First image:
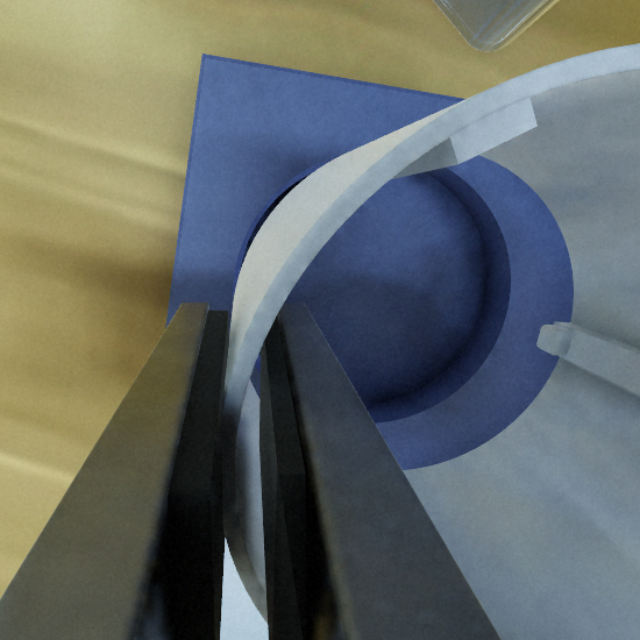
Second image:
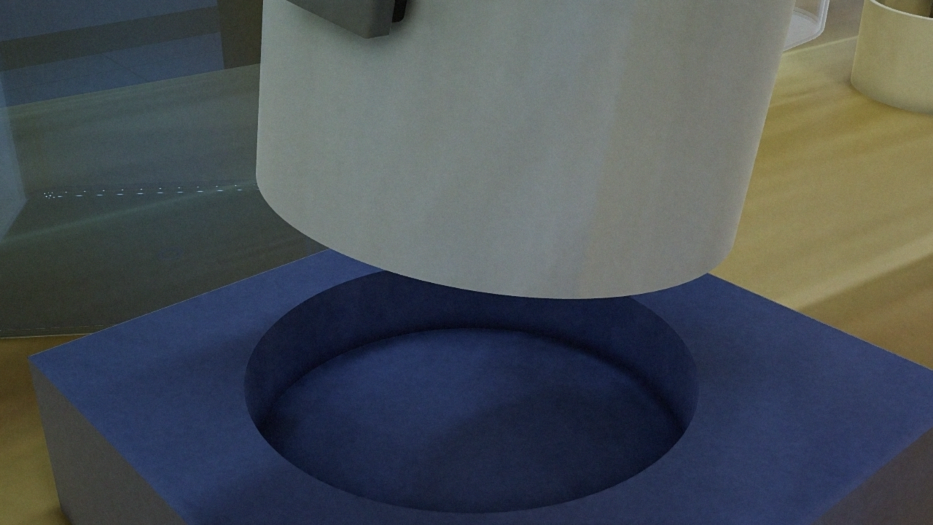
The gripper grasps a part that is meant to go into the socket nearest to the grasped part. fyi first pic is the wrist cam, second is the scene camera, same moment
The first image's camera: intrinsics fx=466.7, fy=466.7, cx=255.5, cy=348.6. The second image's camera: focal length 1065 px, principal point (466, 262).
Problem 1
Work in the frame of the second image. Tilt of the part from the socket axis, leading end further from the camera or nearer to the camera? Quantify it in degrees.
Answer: nearer, 2°
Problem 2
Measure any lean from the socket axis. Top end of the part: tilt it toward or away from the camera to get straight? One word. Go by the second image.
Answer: toward
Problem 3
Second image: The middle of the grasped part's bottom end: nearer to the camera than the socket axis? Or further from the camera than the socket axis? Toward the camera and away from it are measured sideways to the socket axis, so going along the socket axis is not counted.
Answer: further
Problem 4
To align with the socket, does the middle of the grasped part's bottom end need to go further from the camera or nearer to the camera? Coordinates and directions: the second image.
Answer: nearer
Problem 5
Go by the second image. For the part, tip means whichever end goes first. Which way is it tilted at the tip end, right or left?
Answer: left
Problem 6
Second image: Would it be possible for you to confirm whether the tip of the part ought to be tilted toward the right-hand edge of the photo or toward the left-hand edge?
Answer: It ought to be tilted toward the right-hand edge.
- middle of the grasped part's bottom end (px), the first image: (406, 325)
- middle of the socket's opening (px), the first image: (368, 295)
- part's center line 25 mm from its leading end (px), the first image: (450, 360)
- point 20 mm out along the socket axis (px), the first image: (379, 305)
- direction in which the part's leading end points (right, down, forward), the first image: [-0.02, -0.31, 0.95]
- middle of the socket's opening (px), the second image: (471, 363)
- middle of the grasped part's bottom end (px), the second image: (497, 186)
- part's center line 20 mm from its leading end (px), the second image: (513, 75)
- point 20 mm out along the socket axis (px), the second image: (471, 269)
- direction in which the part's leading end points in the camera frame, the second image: [-0.12, 0.90, 0.43]
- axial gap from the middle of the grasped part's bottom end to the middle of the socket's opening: 35.8 mm
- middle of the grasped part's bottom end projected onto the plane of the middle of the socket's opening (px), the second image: (494, 360)
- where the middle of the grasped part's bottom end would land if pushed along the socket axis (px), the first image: (379, 304)
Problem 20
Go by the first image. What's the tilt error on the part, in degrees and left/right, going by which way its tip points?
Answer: 6° left
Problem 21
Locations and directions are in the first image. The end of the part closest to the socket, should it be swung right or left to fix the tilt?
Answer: It should be swung right.
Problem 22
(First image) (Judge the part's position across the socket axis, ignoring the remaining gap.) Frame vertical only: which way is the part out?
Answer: Toward the bottom
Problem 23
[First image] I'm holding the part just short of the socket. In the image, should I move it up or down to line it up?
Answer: up
